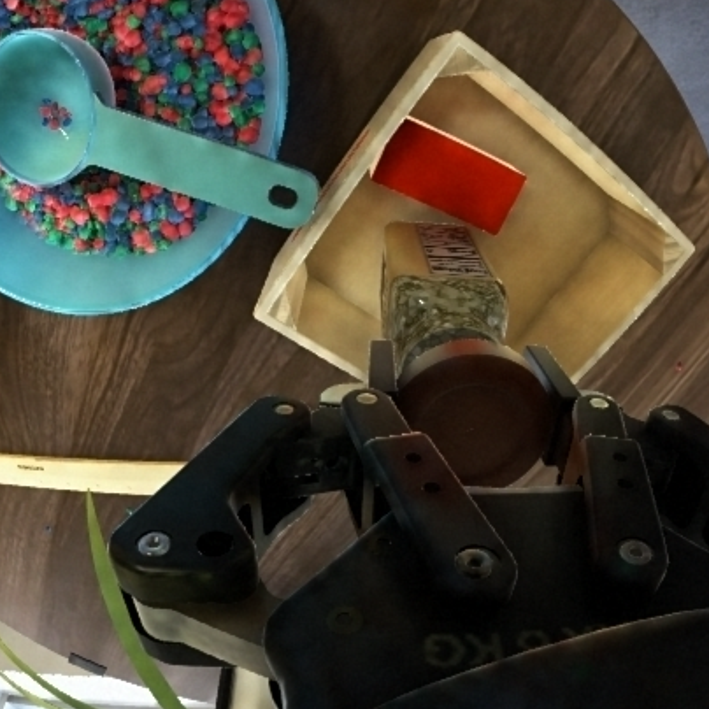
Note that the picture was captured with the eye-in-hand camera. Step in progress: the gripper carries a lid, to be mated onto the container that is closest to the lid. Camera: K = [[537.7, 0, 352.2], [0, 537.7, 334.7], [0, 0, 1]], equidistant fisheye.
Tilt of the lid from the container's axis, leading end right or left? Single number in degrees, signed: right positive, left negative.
0

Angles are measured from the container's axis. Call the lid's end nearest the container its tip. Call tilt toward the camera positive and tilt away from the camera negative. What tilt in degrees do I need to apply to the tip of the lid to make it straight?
+8°

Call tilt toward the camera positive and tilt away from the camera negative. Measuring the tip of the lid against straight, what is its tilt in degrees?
-8°

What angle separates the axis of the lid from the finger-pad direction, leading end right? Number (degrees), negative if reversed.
2

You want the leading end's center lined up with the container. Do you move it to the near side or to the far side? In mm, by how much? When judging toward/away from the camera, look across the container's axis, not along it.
Far side, 2.0 mm
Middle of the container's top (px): [454, 376]
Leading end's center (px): [466, 412]
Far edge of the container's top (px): [466, 421]
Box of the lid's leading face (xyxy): [386, 338, 543, 476]
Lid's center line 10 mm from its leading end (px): [471, 431]
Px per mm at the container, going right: 3.2
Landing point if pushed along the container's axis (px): [454, 371]
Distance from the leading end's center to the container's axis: 2.0 mm
